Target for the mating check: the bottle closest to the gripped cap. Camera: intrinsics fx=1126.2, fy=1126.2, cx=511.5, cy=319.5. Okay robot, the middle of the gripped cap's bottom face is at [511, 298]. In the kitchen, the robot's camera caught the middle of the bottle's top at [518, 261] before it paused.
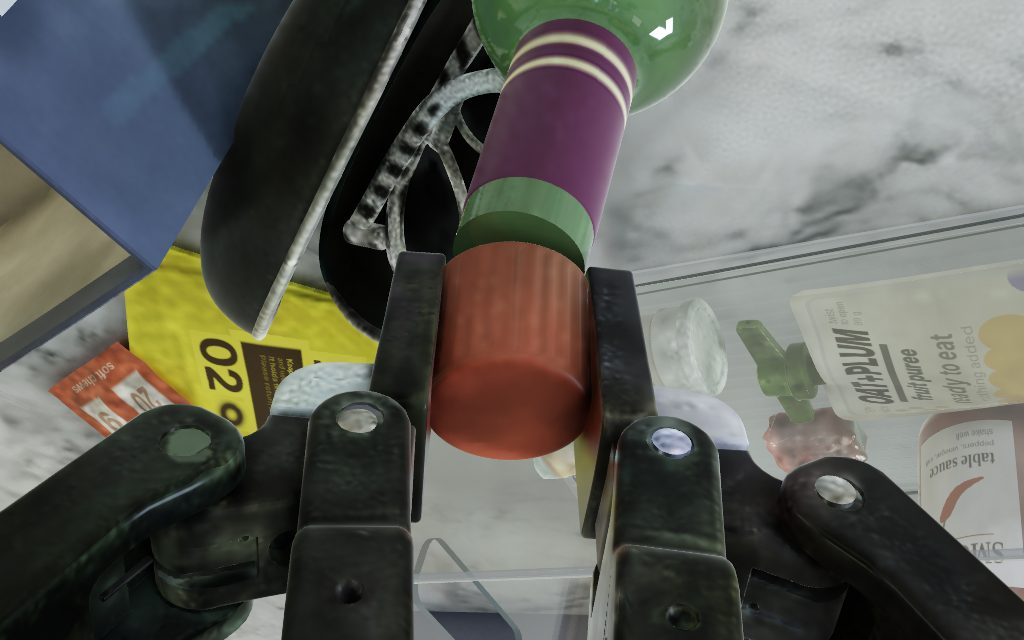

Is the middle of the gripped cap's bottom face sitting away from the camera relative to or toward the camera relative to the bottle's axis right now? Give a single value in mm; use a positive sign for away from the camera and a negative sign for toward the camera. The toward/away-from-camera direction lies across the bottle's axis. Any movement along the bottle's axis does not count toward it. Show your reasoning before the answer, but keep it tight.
Leading end at [511, 298], bottle at [518, 261]
Gap along the axis ≈ 6.1 mm
Pushed straight on, it lands at [520, 269]
Its miss has a component of 7.1 px away from the camera
Scale that way ≈ 4.48 px/mm
Offset = 7.1 / 4.48 = 1.6 mm
Answer: 1.6
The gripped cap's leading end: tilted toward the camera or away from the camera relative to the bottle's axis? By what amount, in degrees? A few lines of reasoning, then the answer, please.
Leading end at [511, 298]
20 mm back along its center line: [506, 403]
If it were straight, that would be at [481, 402]
The difference has a component of 4.4 px toward the camera
At about 4.27 px/mm, that's 4.4 / 4.27 = 1.0 mm
Its rear end leans asin(1.0 / 20) = 3° that way, so its leading end points away from the camera
Answer: away, 3°
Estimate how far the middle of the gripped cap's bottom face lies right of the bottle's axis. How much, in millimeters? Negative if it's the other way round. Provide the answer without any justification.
0.7
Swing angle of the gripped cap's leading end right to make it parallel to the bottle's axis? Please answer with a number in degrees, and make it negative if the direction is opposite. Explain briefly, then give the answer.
Leading end at [511, 298]
20 mm back along its center line: [506, 403]
If it were straight, that would be at [481, 402]
The difference has a component of 24.6 px right
At about 7.26 px/mm, that's 24.6 / 7.26 = 3.4 mm
Its rear end leans asin(3.4 / 20) = 10° that way, so its leading end points left
Answer: 10
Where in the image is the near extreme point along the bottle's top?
[531, 214]
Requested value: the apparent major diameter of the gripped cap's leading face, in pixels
160 px
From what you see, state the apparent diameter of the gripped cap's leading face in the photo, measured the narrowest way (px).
110 px
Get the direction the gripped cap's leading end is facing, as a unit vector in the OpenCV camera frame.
[0.03, -0.74, 0.67]
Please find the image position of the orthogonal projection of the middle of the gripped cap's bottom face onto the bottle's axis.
[509, 290]
